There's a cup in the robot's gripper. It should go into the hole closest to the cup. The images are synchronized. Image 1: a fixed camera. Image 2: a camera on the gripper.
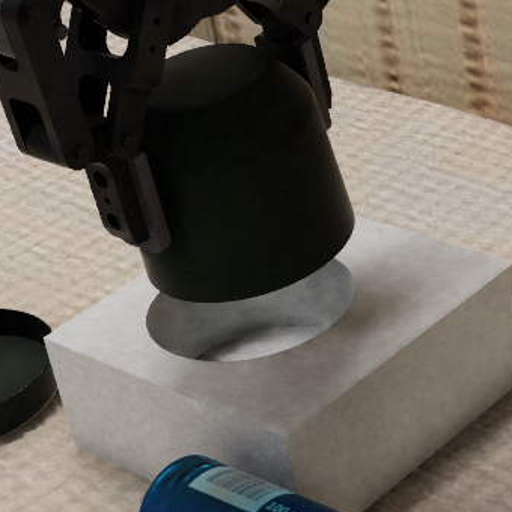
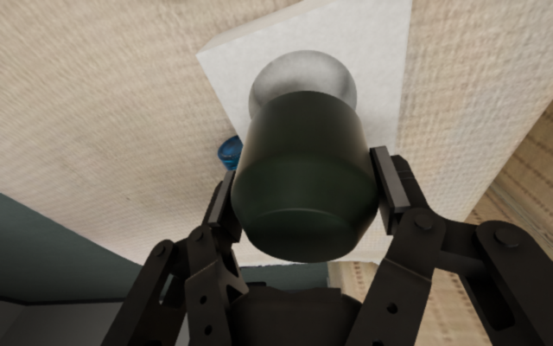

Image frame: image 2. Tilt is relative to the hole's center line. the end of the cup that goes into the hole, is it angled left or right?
right
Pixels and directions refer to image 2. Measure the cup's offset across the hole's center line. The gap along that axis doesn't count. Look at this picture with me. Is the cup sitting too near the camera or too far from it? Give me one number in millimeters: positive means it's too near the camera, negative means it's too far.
-10.9 mm
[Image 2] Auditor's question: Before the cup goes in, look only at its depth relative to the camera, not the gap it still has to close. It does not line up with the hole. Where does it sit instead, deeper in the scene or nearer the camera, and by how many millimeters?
Deeper in the scene, 10.9 mm
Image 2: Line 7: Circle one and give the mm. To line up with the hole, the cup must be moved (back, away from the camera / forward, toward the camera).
Forward, toward the camera, 10.9 mm
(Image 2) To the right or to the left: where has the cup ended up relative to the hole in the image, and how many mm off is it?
To the left, 0.9 mm
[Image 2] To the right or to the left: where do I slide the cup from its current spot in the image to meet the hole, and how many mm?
To the right, 0.9 mm
